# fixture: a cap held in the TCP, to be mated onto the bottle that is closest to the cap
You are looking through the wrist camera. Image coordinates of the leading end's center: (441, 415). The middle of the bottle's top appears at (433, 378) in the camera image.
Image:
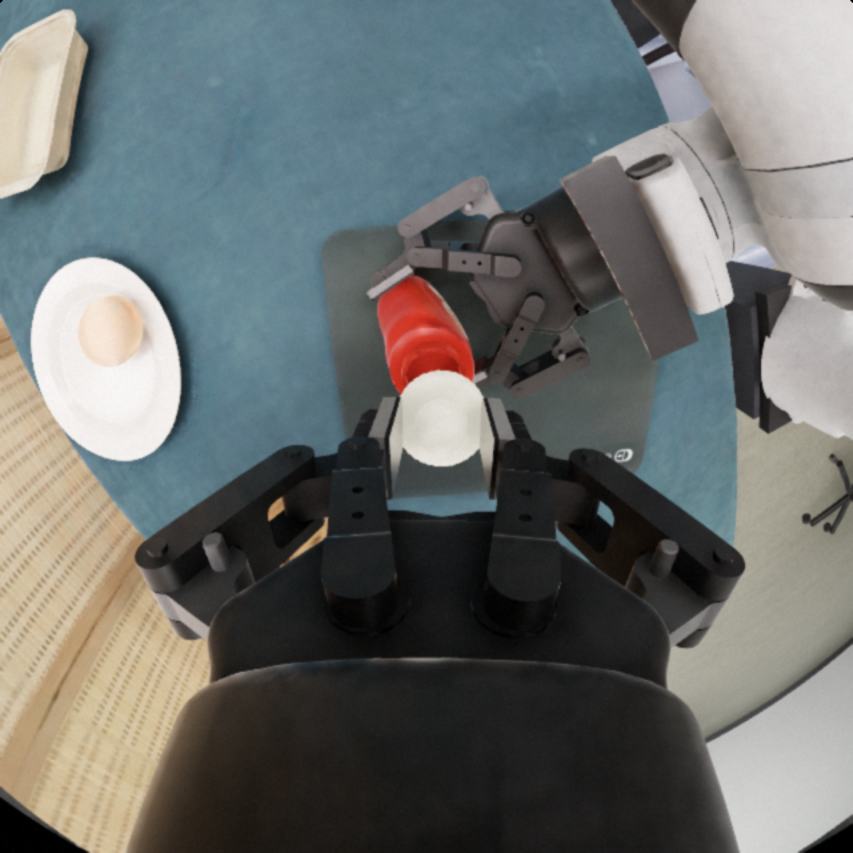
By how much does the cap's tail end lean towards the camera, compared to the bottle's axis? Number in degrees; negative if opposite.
+14
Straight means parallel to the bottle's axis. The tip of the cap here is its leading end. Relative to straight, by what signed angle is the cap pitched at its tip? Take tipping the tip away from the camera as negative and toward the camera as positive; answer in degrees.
-14°
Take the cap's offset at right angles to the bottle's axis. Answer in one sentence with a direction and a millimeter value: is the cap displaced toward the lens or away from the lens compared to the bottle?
It is displaced 9 mm away from the lens.
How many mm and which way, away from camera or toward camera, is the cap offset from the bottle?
9 mm away from the camera.
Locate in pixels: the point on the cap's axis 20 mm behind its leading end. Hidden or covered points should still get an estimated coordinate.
(441, 425)
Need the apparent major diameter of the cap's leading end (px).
91
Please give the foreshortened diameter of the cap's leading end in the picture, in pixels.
88
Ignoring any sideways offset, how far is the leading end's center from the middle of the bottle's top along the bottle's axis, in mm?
22 mm
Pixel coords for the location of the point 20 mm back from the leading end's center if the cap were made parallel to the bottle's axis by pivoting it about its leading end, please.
(445, 436)
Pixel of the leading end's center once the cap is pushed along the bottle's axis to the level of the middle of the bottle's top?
(437, 396)
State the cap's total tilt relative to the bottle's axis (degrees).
14
